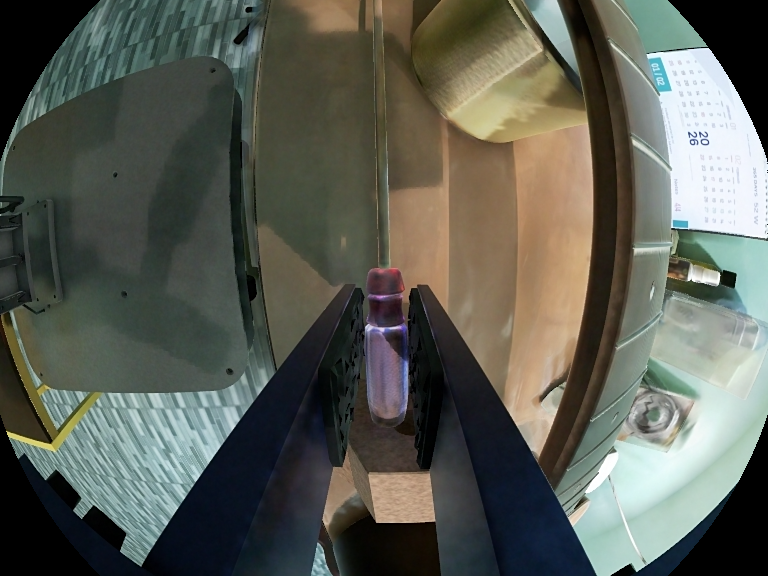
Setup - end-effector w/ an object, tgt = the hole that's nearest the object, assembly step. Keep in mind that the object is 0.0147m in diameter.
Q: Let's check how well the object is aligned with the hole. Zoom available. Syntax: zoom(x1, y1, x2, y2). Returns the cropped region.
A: zoom(280, 240, 510, 470)
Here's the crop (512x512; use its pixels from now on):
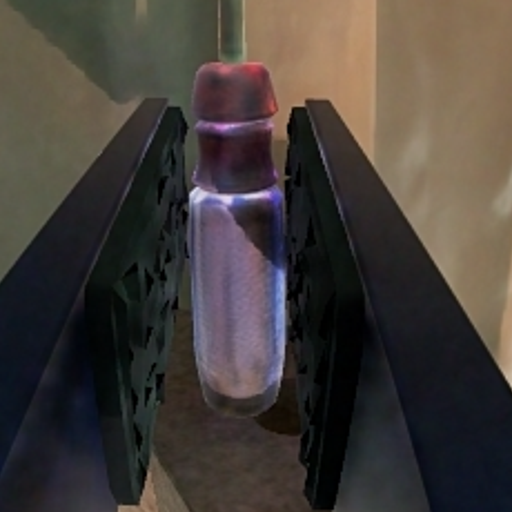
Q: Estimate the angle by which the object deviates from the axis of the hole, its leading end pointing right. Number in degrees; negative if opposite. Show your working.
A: Leading end at (241, 401)
50 mm back along its center line: (233, 111)
If it were straight, that would be at (223, 120)
The difference has a component of 8.5 px right
At about 7.05 px/mm, that's 8.5 / 7.05 = 1.2 mm
Its rear end leans asin(1.2 / 50) = 1° that way, so its leading end points left
So: -1
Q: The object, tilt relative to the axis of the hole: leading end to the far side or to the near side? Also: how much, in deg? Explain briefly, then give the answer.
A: Leading end at (241, 401)
50 mm back along its center line: (233, 111)
If it were straight, that would be at (223, 120)
The difference has a component of 11.2 px to the far side
At about 1.89 px/mm, that's 11.2 / 1.89 = 5.9 mm
Its rear end leans asin(5.9 / 50) = 7° that way, so its leading end points to the near side
So: Near side, 7°
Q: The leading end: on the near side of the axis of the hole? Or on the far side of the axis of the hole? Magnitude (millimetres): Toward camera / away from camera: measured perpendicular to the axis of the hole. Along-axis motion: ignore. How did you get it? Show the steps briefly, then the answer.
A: Leading end at (241, 401), hole at (294, 405)
Gap along the axis ≈ 2.1 mm
Pushed straight in, it lands at (241, 409)
Its miss has a component of 2.6 px to the near side
Scale that way ≈ 3.76 px/mm
Offset = 2.6 / 3.76 = 0.7 mm
So: Near side, 0.7 mm
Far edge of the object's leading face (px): (241, 381)
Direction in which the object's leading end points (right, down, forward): [0.03, 0.99, 0.14]
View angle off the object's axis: 55°
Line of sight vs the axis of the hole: 48°
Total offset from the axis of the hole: 9.2 mm
